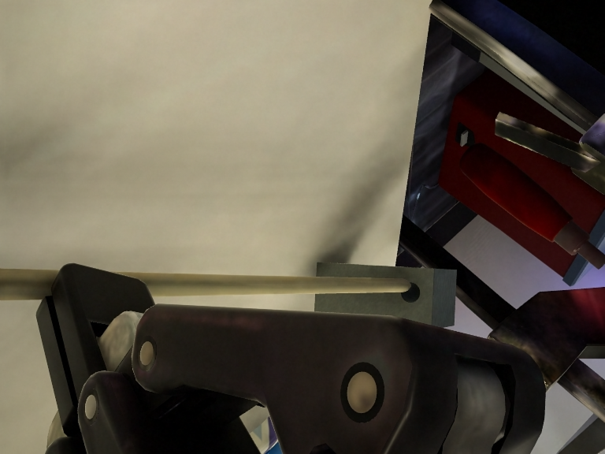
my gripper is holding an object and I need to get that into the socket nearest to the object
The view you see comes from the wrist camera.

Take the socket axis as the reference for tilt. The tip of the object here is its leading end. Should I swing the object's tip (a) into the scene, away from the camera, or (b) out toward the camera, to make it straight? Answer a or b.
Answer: a
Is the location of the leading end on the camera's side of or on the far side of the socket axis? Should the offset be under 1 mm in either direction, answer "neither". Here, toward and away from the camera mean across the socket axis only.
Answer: neither
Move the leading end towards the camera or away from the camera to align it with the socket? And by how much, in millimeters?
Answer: Towards, 0.2 mm
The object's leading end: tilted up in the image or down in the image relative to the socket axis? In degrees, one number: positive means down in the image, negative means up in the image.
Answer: 1
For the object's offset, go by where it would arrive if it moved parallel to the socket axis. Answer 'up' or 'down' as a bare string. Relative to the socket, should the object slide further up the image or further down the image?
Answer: down
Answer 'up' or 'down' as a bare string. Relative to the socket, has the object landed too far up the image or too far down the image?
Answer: up
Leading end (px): [409, 285]
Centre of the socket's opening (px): [410, 292]
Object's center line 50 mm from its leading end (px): [344, 285]
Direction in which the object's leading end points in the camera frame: [0.59, 0.07, 0.80]
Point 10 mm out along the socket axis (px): [402, 292]
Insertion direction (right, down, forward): [0.48, 0.07, 0.88]
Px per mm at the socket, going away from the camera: 2.3
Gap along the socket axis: 0.7 mm
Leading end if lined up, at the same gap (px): [409, 292]
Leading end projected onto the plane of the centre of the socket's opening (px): [409, 285]
